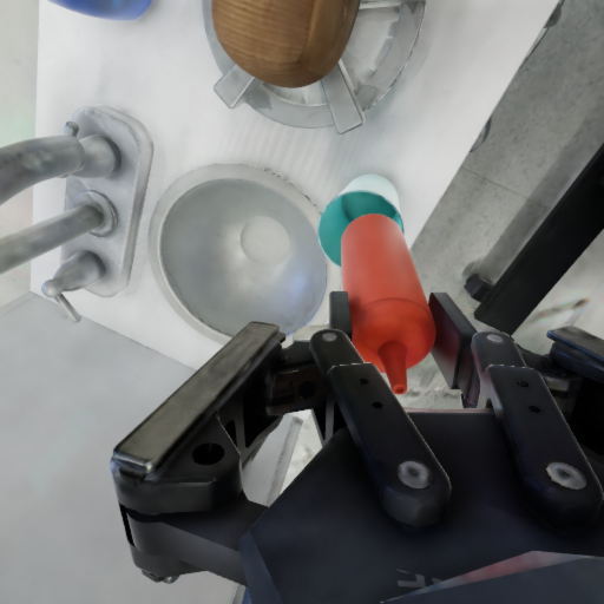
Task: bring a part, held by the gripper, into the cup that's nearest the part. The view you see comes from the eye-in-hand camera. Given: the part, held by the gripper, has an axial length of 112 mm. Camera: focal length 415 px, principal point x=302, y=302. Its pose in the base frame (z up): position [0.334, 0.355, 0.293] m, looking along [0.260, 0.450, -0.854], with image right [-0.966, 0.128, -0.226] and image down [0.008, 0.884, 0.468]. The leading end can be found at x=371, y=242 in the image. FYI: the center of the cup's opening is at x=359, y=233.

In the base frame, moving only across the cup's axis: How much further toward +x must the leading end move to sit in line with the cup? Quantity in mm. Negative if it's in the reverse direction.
7
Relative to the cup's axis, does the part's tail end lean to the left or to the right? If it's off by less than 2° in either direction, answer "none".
Right
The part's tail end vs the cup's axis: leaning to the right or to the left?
Right
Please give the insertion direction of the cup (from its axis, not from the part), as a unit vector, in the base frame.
[0.00, 0.00, -1.00]
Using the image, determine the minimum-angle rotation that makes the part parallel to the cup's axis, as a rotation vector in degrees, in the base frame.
[6, 9, 0]
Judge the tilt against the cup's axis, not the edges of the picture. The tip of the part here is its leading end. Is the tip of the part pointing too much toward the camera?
Yes
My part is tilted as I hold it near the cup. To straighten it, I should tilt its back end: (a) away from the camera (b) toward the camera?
b
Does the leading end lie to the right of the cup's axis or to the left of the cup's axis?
Right
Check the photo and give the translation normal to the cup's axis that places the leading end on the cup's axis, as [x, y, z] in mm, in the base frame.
[7.1, -3.5, 0.0]
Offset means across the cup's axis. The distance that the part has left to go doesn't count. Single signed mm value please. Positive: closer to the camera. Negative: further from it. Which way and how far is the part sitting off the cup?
-1
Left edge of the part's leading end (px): x=341, y=236
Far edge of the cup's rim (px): x=349, y=270
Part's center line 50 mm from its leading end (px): x=380, y=289
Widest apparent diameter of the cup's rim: 83 px
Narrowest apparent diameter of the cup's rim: 79 px
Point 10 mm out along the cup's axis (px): x=357, y=239
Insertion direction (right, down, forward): [0.23, -0.47, 0.85]
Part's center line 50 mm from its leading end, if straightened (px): x=362, y=280
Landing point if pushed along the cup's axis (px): x=372, y=238
